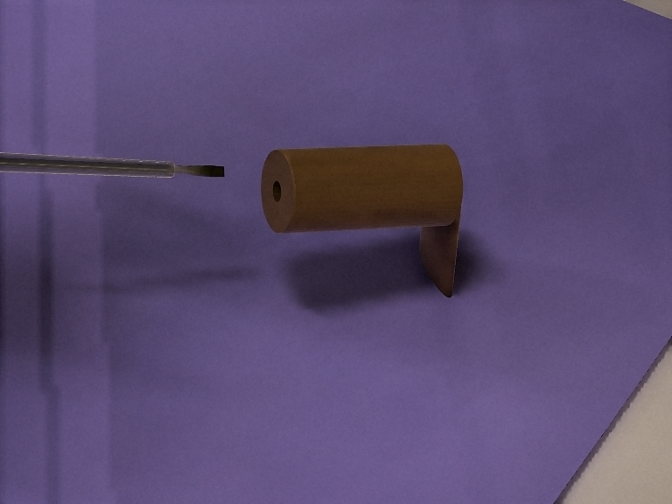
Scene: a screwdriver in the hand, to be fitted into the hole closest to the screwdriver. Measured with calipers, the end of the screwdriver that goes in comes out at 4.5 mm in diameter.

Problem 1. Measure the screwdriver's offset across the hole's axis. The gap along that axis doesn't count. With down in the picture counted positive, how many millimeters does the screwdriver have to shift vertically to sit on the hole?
5.8 mm

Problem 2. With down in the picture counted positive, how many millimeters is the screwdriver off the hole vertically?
-5.8 mm

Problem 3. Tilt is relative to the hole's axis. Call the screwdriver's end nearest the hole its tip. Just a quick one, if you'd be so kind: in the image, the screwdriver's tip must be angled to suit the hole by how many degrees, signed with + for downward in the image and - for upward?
-4.3°

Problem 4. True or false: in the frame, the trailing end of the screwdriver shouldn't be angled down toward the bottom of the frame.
False

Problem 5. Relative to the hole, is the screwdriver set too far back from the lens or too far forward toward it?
Too far back from the lens, 5.8 mm.

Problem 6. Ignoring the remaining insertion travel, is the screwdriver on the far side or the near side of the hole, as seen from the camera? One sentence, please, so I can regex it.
It is on the far side.

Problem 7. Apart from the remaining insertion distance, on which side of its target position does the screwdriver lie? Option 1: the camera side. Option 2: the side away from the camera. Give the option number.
2

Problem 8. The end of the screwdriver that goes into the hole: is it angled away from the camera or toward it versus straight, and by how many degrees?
Toward the camera, 2.0°

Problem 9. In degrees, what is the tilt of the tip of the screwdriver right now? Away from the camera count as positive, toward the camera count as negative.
-2.0°
